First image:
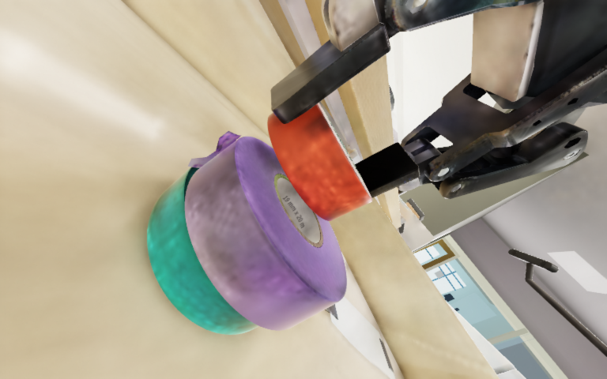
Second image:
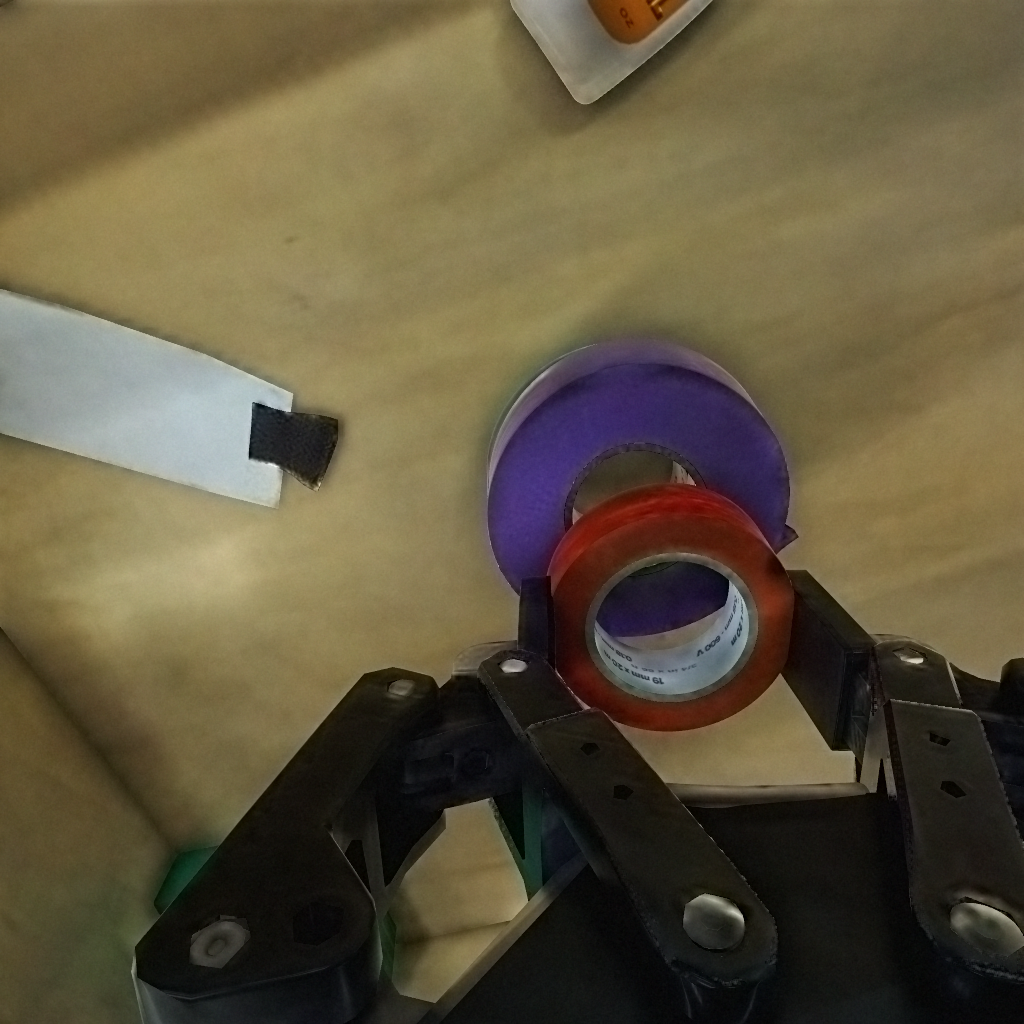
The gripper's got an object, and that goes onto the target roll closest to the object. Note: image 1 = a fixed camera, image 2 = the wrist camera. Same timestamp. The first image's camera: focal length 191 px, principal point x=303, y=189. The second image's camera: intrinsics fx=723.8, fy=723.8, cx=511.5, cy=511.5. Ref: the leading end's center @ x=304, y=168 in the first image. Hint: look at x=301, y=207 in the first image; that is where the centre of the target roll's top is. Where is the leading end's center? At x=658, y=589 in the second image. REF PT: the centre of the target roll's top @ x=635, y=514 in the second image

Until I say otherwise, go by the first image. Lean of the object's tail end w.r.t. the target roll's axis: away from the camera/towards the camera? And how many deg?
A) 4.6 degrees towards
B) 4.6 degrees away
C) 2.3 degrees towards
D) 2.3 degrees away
A
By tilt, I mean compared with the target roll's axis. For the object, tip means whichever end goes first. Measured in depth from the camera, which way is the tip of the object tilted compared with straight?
Away from the camera
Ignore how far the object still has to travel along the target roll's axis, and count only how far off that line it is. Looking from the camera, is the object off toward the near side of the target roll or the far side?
Far side
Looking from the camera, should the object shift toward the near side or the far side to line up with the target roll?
Near side
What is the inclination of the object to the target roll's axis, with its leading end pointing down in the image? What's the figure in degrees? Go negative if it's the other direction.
-4.1
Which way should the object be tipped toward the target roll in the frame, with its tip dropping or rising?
dropping
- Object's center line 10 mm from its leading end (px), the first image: x=324, y=156
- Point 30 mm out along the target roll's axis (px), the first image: x=365, y=167
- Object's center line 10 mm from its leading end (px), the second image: x=665, y=608
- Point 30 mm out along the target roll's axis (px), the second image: x=656, y=578
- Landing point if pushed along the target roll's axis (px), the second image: x=652, y=569
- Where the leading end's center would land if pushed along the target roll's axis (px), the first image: x=288, y=179
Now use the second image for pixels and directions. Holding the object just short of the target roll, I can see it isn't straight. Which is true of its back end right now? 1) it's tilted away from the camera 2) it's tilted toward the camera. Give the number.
2
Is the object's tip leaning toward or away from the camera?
It's leaning away from the camera.
